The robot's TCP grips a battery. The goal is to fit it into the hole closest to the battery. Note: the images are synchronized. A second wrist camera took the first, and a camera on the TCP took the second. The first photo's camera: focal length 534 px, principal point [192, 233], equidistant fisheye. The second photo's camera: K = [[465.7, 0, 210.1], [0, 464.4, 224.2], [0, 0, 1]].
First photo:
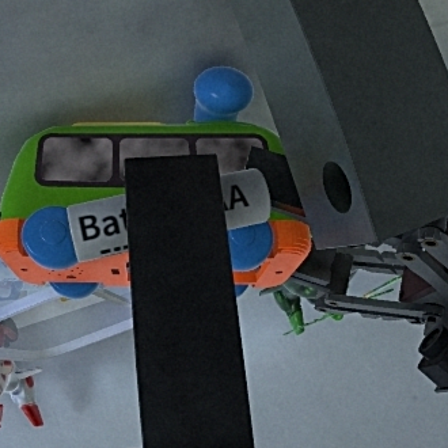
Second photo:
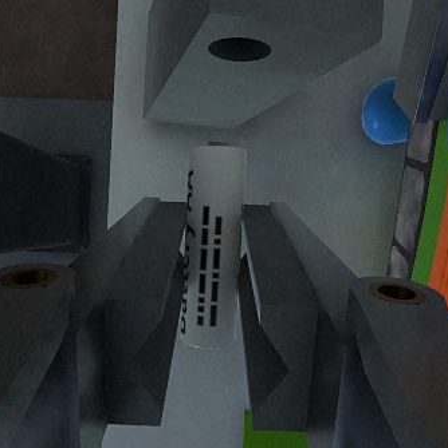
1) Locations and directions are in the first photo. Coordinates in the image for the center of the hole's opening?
[336, 187]
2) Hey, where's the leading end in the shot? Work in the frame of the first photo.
[265, 193]
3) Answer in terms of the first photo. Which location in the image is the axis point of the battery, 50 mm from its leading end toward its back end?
[72, 234]
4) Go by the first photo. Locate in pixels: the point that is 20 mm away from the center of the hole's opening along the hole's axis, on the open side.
[272, 208]
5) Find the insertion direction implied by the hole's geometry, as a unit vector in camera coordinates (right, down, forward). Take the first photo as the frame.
[0.93, -0.30, 0.20]
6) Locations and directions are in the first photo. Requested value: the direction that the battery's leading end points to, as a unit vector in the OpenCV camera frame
[0.96, -0.21, 0.17]
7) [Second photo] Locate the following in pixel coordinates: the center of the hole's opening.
[239, 50]
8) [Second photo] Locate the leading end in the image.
[218, 142]
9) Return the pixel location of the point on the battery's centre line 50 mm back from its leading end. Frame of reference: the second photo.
[207, 340]
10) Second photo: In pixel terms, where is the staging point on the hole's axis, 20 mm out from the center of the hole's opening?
[234, 134]
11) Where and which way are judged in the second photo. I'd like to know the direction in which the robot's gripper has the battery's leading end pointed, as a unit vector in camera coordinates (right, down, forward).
[0.05, -0.99, -0.10]
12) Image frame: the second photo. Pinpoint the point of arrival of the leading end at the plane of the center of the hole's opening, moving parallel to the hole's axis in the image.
[223, 54]
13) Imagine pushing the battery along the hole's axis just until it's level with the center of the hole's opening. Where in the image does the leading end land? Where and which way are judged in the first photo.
[336, 172]
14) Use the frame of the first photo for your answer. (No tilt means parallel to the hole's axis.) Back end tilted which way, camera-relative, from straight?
Away from the camera.
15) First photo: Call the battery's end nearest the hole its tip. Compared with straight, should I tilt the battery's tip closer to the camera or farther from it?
Farther from the camera.
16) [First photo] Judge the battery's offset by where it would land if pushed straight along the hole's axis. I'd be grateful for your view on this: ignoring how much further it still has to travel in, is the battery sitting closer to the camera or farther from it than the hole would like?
closer
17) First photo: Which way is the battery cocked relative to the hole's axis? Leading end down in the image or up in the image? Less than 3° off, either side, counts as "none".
down
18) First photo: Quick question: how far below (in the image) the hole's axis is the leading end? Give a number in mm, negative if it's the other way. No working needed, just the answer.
-4.1
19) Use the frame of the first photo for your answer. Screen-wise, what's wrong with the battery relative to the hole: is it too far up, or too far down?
It's too far up on the screen.
